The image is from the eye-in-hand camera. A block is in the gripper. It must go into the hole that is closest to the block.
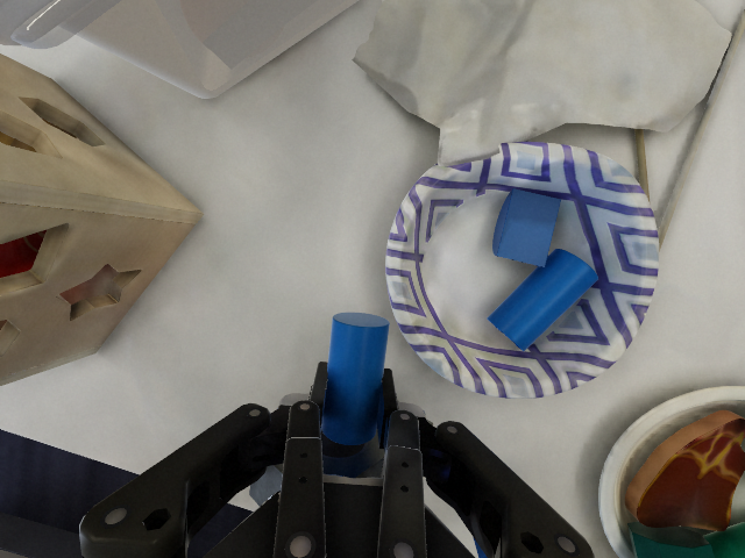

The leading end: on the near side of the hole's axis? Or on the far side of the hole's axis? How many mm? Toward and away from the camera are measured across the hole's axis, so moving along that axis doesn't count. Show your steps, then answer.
Leading end at (349, 428), hole at (337, 438)
Gap along the axis ≈ 6.9 mm
Pushed straight in, it lands at (347, 440)
Its miss has a component of 0.5 px to the near side
Scale that way ≈ 1.15 px/mm
Offset = 0.5 / 1.15 = 0.4 mm
Answer: Near side, 0.4 mm

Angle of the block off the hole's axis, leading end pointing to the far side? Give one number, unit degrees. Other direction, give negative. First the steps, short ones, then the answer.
Leading end at (349, 428)
50 mm back along its center line: (359, 337)
If it were straight, that would be at (360, 337)
The difference has a component of 0.1 px to the near side
At about 0.59 px/mm, that's 0.1 / 0.59 = 0.2 mm
Its rear end leans asin(0.2 / 50) = 0° that way
Answer: 0

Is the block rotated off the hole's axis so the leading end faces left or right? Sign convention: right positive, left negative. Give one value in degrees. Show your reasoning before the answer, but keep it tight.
Leading end at (349, 428)
50 mm back along its center line: (359, 337)
If it were straight, that would be at (360, 337)
The difference has a component of 1.1 px left
At about 1.94 px/mm, that's 1.1 / 1.94 = 0.6 mm
Its rear end leans asin(0.6 / 50) = 1° that way, so its leading end points right
Answer: 1

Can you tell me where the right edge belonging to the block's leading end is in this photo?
(376, 430)

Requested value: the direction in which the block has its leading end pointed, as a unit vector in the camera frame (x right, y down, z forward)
[-0.11, 0.99, 0.12]
